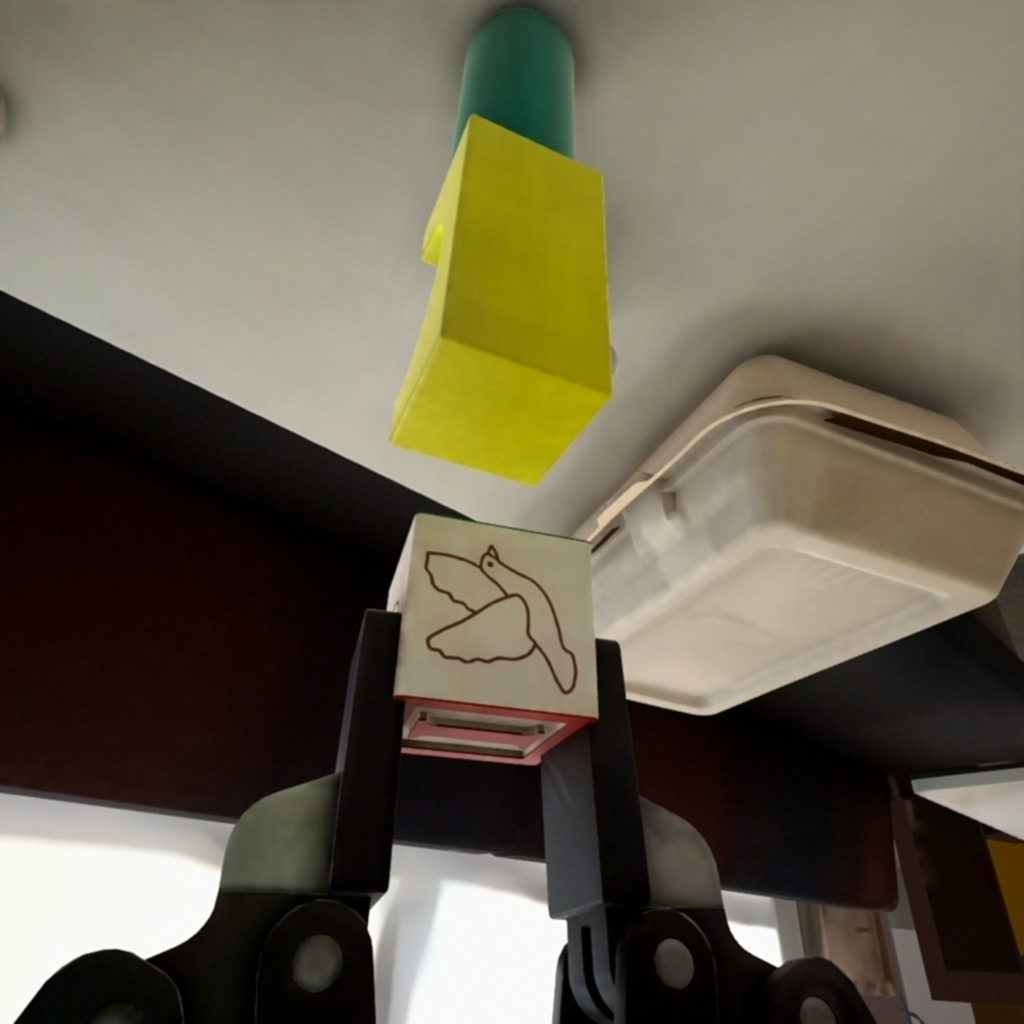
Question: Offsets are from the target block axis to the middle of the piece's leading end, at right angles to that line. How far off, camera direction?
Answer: 19.8 mm too far from the camera.

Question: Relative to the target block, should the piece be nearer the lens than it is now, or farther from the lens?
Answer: Nearer

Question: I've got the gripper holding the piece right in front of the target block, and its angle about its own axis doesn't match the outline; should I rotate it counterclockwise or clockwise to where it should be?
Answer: Rotate it 7° clockwise.
